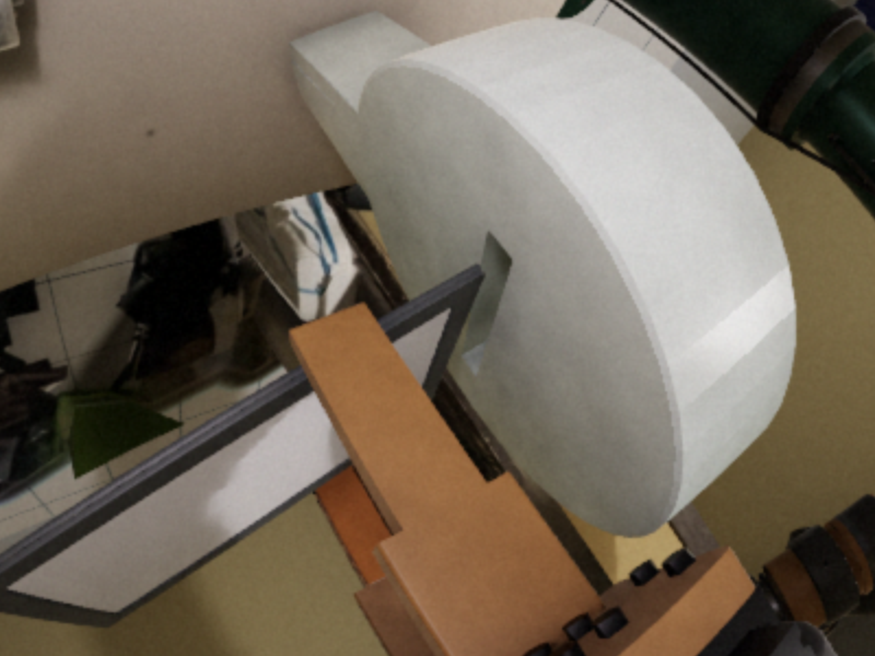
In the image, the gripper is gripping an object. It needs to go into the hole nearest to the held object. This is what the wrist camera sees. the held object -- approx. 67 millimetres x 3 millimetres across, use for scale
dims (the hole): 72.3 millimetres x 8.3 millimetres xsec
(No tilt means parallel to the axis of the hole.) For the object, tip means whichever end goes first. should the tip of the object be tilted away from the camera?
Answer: no

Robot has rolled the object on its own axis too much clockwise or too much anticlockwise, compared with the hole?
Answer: anticlockwise

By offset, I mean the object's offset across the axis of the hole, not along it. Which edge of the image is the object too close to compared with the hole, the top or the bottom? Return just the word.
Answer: bottom
